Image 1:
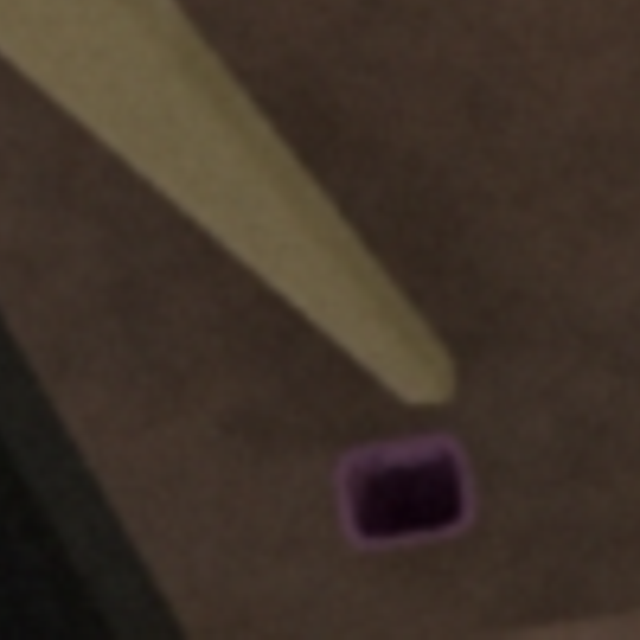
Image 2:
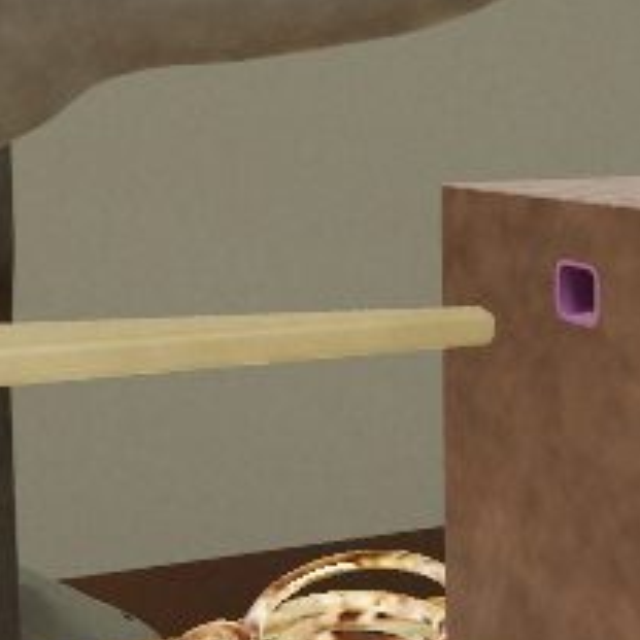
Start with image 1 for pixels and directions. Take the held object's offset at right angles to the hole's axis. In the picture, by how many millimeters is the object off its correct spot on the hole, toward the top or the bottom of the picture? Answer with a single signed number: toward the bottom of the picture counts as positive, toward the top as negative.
-2.5 mm
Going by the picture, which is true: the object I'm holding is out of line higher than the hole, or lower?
higher
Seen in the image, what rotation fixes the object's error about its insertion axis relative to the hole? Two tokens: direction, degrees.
anticlockwise 7
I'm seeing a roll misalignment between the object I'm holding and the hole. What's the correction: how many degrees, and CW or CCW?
7° CCW
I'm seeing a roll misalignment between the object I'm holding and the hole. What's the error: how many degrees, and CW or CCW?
7° CW
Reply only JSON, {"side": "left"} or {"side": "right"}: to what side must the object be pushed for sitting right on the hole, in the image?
{"side": "left"}
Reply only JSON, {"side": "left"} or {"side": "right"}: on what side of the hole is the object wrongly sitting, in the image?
{"side": "right"}
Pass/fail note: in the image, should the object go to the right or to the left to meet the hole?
To the left
